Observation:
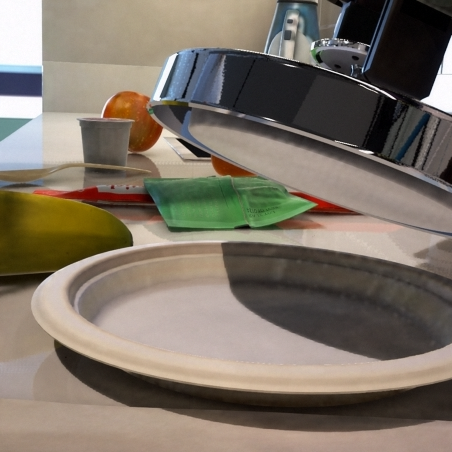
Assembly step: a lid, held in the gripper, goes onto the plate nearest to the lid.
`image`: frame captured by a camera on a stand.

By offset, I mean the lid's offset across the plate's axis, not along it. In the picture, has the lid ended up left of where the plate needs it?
No
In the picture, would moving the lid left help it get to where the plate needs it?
Yes
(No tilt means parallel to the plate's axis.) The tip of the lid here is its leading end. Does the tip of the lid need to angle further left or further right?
Further right
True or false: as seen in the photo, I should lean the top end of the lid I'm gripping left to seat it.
True
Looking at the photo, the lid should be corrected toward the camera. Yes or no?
Yes
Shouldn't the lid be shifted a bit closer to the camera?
Yes
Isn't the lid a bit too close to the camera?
No
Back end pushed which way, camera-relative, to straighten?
Toward the camera.
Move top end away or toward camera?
toward
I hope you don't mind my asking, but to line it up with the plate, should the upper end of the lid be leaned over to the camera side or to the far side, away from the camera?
Camera side
